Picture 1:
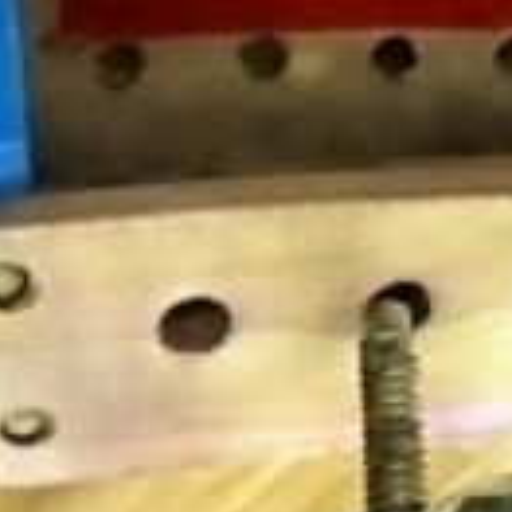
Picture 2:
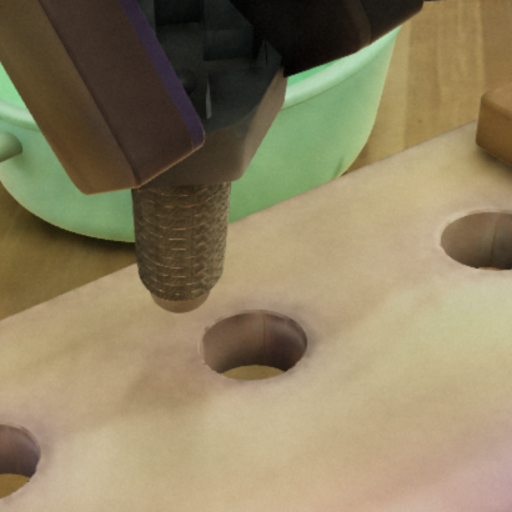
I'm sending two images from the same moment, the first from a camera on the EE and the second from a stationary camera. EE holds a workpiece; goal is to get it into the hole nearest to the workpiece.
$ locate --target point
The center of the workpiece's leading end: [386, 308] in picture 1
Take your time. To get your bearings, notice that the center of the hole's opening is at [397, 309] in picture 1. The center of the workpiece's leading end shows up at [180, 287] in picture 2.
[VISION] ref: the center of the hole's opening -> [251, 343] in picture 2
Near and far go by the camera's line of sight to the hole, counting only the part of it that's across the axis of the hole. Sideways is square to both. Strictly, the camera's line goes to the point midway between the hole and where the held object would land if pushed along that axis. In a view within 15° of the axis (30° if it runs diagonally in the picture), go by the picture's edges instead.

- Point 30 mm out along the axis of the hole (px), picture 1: [449, 420]
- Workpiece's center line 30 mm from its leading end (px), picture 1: [394, 463]
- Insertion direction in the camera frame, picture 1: [-0.16, -0.74, 0.65]
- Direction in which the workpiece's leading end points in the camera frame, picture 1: [0.02, -0.95, 0.30]
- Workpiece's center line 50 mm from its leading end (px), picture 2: [180, 61]
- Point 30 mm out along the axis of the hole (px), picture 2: [245, 157]
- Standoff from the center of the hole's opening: 7.8 mm
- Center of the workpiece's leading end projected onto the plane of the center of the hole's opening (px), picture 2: [183, 330]
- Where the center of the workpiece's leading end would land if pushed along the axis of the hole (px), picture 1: [374, 281]

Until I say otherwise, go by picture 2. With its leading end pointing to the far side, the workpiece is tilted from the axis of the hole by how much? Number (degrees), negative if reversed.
26

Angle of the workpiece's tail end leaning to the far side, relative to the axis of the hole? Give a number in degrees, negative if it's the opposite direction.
-26

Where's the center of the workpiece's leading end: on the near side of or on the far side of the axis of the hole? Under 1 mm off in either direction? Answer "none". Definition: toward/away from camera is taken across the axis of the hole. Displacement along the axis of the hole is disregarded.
Far side

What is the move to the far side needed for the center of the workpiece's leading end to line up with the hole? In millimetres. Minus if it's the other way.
-3.8

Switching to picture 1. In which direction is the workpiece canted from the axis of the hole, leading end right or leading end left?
Right

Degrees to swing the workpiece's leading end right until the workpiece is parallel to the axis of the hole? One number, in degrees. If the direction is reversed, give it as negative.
-20
